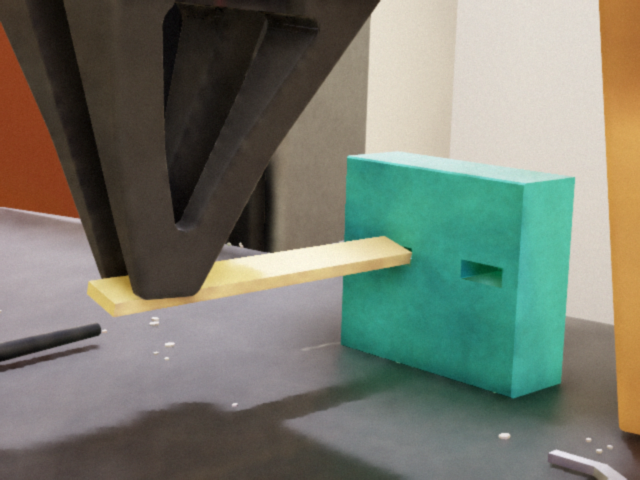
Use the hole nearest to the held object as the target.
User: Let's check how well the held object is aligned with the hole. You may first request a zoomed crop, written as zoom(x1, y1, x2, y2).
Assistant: zoom(270, 150, 480, 360)
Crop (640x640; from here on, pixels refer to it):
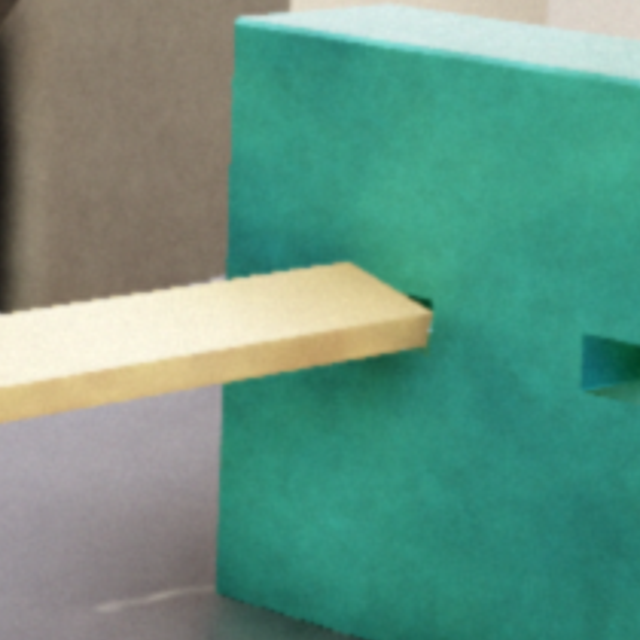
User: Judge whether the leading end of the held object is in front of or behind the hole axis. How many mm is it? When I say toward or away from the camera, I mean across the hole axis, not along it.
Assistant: In front, 2.4 mm
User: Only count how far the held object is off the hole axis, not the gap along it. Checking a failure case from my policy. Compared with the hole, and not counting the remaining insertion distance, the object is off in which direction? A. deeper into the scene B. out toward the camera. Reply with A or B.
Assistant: B
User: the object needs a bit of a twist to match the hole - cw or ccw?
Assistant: ccw
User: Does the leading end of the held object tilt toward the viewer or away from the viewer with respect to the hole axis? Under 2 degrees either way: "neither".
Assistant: neither
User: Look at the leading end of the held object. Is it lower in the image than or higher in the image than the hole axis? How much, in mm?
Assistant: Higher, 0.8 mm
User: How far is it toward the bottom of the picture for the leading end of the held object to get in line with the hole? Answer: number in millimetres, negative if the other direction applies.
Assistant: 0.8
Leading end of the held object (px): (389, 303)
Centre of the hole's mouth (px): (375, 315)
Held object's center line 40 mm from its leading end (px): (20, 362)
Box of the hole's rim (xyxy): [320, 276, 432, 356]
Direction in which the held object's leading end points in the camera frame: [0.73, -0.11, 0.67]
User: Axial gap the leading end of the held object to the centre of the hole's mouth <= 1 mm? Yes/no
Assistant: Yes
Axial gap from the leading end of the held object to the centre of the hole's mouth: 0.6 mm
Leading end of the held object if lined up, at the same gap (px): (370, 316)
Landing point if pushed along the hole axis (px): (394, 302)
